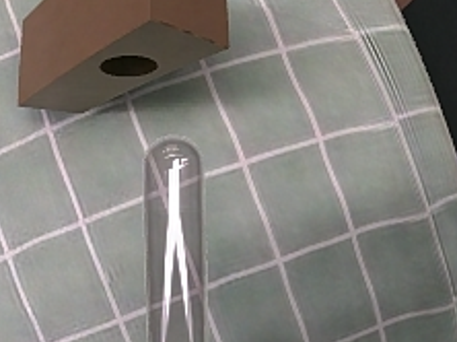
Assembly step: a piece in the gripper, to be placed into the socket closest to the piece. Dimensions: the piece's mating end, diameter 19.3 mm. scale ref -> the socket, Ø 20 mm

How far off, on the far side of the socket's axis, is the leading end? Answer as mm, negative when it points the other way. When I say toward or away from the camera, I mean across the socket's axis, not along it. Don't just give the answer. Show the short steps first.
Leading end at [172, 135], socket at [128, 66]
Gap along the axis ≈ 28.3 mm
Pushed straight in, it lands at [171, 54]
Its miss has a component of 11.1 px toward the camera
Scale that way ≈ 1.13 px/mm
Offset = 11.1 / 1.13 = 9.8 mm
=> -9.8

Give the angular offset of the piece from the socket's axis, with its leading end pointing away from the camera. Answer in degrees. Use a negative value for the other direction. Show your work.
If it were straight, the piece would be seen about 76° from end-on
It's seen about 76° from end-on
Its rear end leans 76 - 76 = 0°
=> 0

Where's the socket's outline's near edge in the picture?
[127, 55]

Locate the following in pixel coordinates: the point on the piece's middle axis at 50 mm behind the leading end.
[176, 294]
